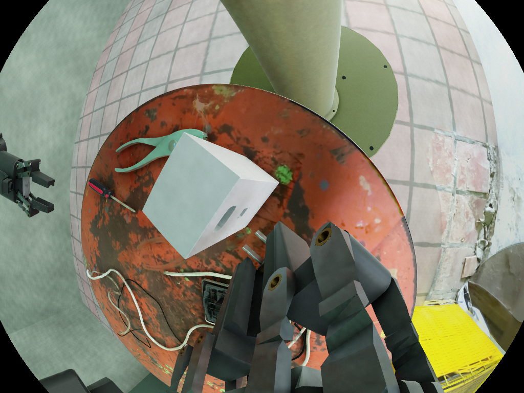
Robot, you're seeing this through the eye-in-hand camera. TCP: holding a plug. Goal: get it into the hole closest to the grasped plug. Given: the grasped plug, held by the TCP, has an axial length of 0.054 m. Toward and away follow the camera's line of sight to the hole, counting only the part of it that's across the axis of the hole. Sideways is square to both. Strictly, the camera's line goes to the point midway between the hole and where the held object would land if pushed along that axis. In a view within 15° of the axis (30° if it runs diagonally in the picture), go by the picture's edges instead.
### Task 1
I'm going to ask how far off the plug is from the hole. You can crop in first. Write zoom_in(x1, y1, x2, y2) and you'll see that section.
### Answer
zoom_in(170, 170, 270, 270)
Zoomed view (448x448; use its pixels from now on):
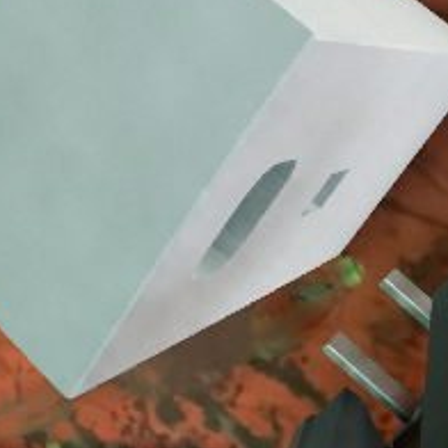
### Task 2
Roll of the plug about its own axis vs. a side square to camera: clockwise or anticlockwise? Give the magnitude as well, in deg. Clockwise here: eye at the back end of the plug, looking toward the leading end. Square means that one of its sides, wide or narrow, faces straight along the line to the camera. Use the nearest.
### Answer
23° anticlockwise
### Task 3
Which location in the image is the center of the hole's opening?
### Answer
(244, 220)
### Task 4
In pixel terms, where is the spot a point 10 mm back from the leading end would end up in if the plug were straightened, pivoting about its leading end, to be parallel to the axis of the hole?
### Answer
(412, 354)
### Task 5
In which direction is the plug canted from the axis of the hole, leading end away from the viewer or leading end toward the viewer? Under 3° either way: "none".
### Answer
toward
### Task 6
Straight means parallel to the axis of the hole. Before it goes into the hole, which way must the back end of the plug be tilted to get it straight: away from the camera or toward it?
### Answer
The back end must be tilted 4° toward the camera.
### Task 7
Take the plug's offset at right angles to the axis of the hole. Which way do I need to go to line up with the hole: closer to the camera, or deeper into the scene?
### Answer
Deeper into the scene.
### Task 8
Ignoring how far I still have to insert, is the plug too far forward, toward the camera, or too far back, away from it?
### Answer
It's too far forward.
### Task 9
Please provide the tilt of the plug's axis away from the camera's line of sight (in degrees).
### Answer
89
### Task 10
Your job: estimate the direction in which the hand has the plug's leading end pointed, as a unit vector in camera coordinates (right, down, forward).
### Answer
[-0.75, -0.65, 0.12]
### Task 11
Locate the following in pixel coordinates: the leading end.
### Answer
(358, 308)
